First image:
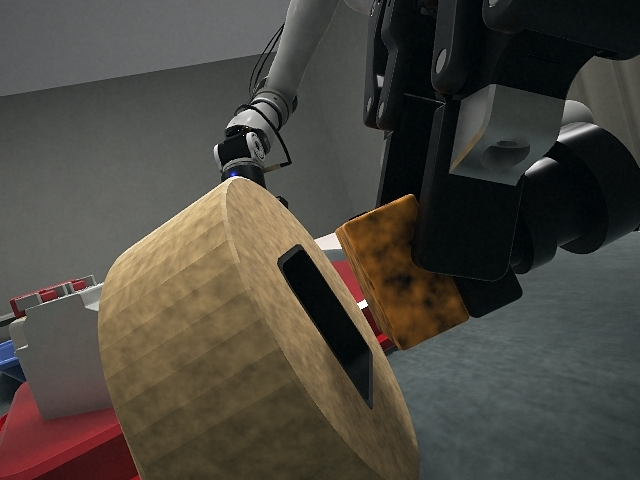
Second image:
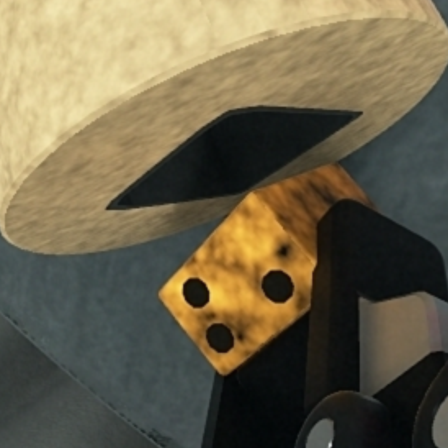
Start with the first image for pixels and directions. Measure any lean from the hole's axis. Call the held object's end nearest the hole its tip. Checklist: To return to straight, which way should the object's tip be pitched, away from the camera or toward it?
The tip should be pitched 15° away from the camera.

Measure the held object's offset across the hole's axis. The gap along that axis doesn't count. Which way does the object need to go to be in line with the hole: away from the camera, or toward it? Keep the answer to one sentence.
It needs to go away from the camera.

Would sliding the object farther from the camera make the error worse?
No

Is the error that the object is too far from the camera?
No

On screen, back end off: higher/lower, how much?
Lower, 6°

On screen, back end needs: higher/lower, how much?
Higher, 6°

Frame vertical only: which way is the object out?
Toward the top

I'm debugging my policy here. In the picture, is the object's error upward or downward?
Upward

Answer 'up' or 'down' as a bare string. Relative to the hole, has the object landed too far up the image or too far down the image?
up
